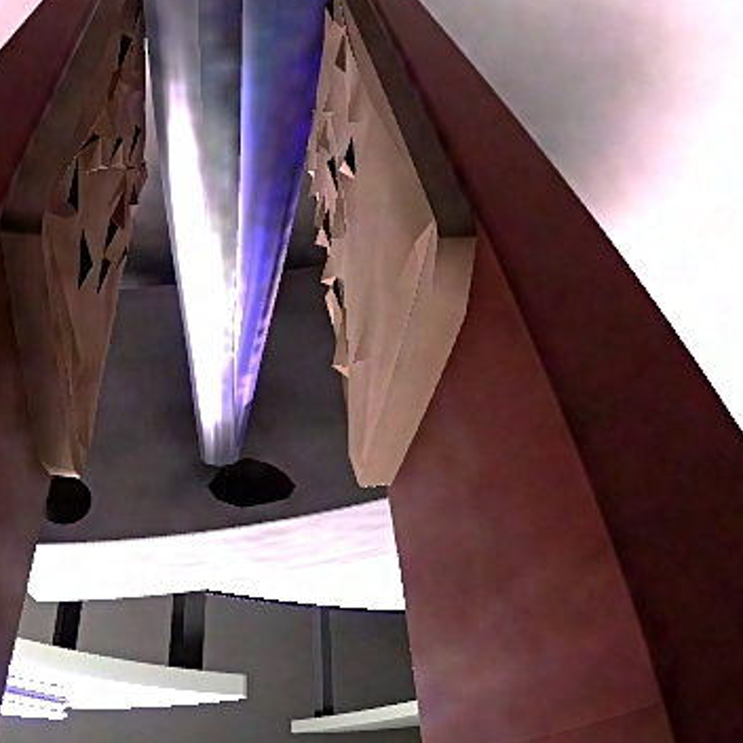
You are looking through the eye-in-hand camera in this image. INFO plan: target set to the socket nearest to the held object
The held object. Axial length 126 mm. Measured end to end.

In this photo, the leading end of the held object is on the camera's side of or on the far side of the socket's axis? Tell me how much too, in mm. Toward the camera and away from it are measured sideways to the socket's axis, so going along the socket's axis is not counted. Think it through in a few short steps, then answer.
Leading end at [220, 458], socket at [250, 481]
Gap along the axis ≈ 0.1 mm
Pushed straight in, it lands at [220, 458]
Its miss has a component of 21.2 px away from the camera
Scale that way ≈ 5.47 px/mm
Offset = 21.2 / 5.47 = 3.9 mm
=> far side, 3.9 mm
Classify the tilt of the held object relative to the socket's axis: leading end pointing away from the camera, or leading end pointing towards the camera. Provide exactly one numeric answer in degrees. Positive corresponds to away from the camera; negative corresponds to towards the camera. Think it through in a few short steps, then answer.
Leading end at [220, 458]
50 mm back along its center line: [227, 234]
If it were straight, that would be at [227, 259]
The difference has a component of 25.9 px away from the camera
At about 6.71 px/mm, that's 25.9 / 6.71 = 3.9 mm
Its rear end leans asin(3.9 / 50) = 4° that way, so its leading end points towards the camera
=> -4
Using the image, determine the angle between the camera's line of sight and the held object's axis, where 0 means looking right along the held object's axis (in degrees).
30°
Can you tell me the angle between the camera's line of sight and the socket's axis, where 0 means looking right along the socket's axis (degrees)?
23°
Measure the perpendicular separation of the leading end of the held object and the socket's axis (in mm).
6.4 mm
